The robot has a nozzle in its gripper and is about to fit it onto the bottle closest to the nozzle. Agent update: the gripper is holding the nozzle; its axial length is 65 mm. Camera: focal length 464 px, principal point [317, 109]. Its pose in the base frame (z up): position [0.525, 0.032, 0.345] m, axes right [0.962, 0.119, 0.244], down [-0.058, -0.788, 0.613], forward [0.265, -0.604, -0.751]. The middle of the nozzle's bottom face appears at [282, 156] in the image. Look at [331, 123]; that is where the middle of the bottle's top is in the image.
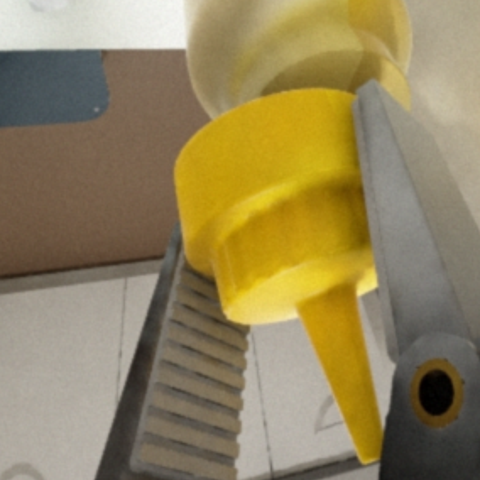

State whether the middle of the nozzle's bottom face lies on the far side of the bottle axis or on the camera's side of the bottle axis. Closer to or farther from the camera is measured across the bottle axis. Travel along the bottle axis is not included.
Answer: camera's side

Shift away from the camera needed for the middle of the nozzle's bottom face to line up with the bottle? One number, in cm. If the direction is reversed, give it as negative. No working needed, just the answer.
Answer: +0.73

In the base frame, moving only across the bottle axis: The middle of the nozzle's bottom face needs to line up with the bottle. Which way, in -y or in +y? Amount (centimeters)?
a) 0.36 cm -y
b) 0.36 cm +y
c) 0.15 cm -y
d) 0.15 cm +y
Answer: c

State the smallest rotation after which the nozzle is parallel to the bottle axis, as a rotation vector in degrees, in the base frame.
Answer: [-14, -5, 0]

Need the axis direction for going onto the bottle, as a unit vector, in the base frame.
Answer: [0.00, 0.00, -1.00]

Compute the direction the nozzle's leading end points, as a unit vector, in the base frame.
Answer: [-0.09, 0.24, -0.97]

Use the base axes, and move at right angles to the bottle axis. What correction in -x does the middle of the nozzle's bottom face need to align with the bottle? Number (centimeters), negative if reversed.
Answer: -1.72

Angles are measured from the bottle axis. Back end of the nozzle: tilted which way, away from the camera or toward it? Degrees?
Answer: Away from the camera, 15°

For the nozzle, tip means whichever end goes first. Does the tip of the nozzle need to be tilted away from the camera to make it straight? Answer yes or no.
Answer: yes
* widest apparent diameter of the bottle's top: 172 px
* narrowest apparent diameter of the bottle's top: 126 px
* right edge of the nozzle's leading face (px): [380, 121]
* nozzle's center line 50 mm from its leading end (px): [347, 369]
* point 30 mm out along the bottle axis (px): [365, 203]
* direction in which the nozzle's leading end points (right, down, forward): [-0.30, -0.78, 0.56]
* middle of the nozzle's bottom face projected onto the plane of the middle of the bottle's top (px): [273, 123]
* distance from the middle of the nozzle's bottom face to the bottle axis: 1.72 cm
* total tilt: 15°
